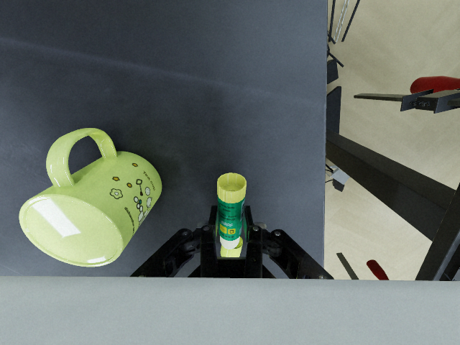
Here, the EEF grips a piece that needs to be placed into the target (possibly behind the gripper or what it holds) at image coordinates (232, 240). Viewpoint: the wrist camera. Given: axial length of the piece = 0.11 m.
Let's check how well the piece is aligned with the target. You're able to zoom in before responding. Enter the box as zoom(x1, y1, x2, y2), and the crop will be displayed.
zoom(150, 150, 270, 270)
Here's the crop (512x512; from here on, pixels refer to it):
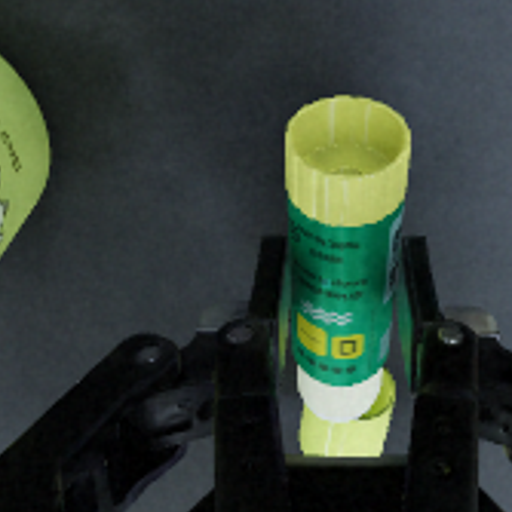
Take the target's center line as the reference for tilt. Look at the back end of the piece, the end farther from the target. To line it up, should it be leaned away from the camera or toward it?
Away
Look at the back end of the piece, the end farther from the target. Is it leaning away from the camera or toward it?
Toward it
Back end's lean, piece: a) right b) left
b
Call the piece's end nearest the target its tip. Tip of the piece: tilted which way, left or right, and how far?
5° to the right
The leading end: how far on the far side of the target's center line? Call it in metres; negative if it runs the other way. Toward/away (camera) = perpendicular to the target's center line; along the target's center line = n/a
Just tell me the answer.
-0.0120
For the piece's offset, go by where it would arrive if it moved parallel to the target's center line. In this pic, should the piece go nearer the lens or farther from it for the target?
Farther
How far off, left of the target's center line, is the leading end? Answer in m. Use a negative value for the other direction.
0.0043
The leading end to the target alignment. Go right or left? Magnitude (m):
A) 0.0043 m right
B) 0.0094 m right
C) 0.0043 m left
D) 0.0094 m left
A
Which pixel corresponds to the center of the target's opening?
(352, 384)
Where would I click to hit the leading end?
(338, 386)
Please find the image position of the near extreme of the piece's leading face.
(332, 422)
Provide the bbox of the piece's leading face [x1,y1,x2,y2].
[301, 353, 376, 423]
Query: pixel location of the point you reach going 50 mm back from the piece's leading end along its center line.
(342, 291)
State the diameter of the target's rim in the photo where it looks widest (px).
80 px
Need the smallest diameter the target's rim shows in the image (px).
61 px
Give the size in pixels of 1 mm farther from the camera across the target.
2.2
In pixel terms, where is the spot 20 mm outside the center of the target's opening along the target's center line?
(361, 341)
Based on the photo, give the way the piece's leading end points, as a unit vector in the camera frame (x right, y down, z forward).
[-0.02, 0.79, 0.61]
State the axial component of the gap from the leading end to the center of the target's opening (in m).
0.0102 m
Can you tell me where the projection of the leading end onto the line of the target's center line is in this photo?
(356, 362)
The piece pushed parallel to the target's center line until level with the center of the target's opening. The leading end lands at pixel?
(334, 408)
